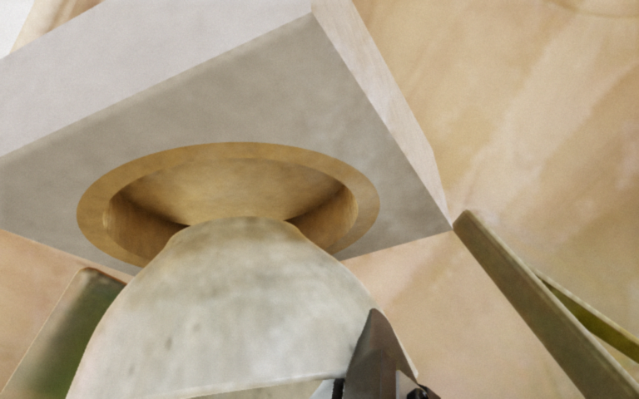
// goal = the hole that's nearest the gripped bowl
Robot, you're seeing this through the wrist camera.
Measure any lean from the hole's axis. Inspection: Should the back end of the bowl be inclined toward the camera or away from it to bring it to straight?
The back end should be inclined 3.1° toward the camera.
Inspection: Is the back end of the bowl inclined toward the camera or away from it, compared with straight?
The back end is inclined 3.1° away from the camera.
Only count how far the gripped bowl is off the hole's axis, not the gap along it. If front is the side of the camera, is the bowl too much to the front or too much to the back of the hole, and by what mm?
Too much to the back, 11 mm.
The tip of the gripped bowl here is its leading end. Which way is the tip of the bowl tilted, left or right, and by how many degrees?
Left, 2.1 degrees
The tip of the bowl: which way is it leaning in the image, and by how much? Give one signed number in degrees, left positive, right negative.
2.1°
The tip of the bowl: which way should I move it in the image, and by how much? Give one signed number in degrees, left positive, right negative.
-2.1°
